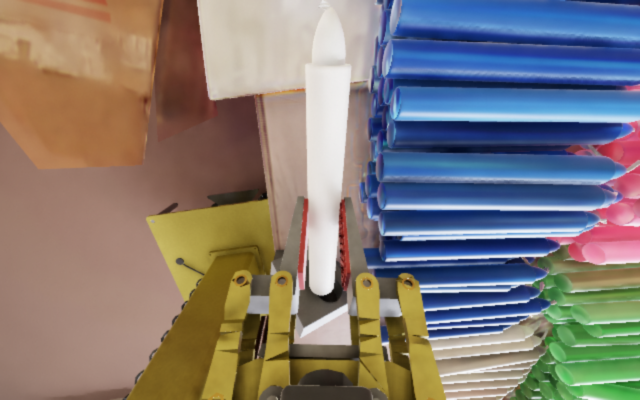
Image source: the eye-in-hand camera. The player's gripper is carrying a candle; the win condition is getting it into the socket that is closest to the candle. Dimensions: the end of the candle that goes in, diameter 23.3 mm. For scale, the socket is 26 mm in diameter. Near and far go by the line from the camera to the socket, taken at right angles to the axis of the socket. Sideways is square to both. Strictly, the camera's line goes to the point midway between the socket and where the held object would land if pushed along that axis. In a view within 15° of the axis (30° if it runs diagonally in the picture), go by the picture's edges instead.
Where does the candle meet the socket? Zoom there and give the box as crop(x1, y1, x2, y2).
crop(260, 220, 380, 340)
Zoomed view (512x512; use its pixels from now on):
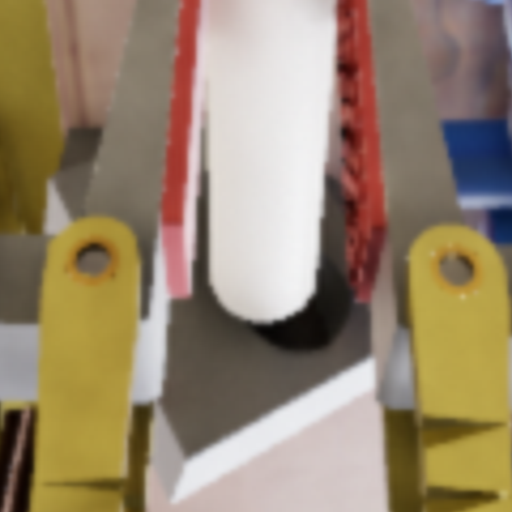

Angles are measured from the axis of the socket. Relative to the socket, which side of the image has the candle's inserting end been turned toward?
Right

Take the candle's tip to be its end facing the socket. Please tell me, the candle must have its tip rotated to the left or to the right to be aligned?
To the left.

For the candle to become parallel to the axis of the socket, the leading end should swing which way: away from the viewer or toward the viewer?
away

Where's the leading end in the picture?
(263, 276)

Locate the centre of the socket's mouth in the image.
(294, 294)

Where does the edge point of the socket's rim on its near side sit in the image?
(274, 345)

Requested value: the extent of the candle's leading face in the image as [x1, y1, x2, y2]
[210, 232, 315, 324]

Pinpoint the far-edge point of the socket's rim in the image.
(313, 247)

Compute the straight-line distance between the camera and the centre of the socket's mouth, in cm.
23.8 cm

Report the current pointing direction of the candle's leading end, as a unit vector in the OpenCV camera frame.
[-0.02, 0.83, 0.56]

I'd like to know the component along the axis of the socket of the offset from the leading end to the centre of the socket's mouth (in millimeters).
6

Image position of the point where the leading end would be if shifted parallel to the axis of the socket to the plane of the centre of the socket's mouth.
(258, 288)

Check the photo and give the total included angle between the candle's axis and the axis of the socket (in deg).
12
